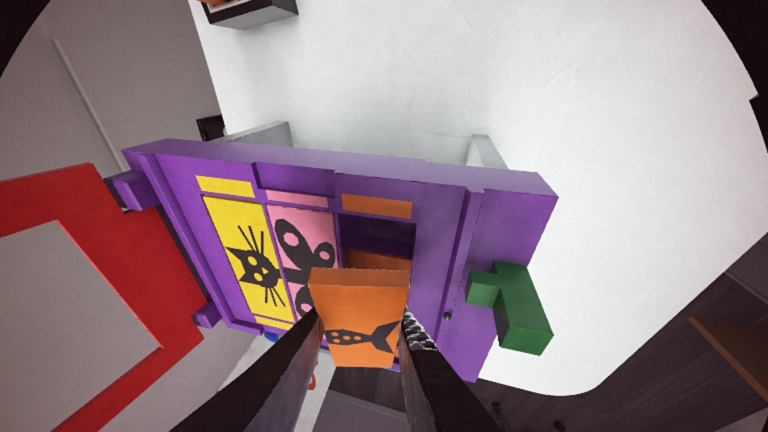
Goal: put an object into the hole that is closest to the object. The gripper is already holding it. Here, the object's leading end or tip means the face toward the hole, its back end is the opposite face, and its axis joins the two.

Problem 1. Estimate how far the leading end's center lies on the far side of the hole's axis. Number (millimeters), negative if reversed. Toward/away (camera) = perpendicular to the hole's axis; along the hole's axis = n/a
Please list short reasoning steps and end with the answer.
Leading end at (362, 323), hole at (375, 292)
Gap along the axis ≈ 17.1 mm
Pushed straight in, it lands at (372, 295)
Its miss has a component of 3.8 px away from the camera
Scale that way ≈ 1.22 px/mm
Offset = 3.8 / 1.22 = 3.1 mm
Answer: 3.1
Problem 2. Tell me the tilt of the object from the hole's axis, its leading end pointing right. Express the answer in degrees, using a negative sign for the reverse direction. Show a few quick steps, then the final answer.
Leading end at (362, 323)
10 mm back along its center line: (361, 345)
If it were straight, that would be at (356, 342)
The difference has a component of 5.5 px right
At about 2.22 px/mm, that's 5.5 / 2.22 = 2.5 mm
Its back end leans asin(2.5 / 10) = 14° that way, so its leading end points left
Answer: -14
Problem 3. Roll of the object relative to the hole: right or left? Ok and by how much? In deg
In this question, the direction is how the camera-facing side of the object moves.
Right, 3°
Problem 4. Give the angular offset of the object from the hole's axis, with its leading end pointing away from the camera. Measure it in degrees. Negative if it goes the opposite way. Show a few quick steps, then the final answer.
If it were straight, the object would be seen about 58° from end-on
It's seen about 68° from end-on
Its back end leans 68 - 58 = 10° away from the camera, so its leading end points towards the camera
Answer: -10
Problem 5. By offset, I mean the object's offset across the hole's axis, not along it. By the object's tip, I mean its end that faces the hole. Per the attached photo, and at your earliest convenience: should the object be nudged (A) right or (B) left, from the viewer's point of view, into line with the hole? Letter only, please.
A
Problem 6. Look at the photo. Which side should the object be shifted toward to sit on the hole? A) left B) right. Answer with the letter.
B
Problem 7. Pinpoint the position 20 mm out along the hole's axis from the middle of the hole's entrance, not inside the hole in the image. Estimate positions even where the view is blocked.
(364, 325)
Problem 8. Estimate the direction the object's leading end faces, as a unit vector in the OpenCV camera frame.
[0.01, -0.69, 0.73]
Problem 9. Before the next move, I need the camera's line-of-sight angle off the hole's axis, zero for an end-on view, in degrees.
51°
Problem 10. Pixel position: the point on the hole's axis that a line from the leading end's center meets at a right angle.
(366, 320)
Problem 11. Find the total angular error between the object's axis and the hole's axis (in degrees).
17°
